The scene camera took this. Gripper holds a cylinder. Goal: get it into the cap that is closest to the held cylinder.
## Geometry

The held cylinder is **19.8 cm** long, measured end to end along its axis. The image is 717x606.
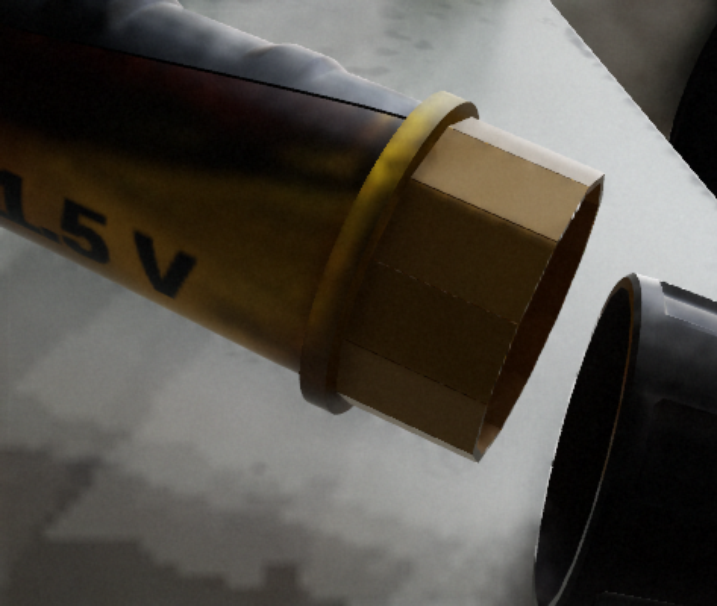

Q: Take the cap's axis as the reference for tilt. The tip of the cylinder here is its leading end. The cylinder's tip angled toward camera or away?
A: toward
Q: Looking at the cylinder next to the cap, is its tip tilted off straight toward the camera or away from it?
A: Its tip is tilted off toward the camera.
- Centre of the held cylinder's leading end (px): x=541, y=320
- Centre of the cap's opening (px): x=580, y=445
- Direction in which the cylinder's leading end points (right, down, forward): [0.90, 0.40, -0.15]
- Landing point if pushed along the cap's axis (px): x=607, y=337
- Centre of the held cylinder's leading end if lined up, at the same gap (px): x=513, y=427
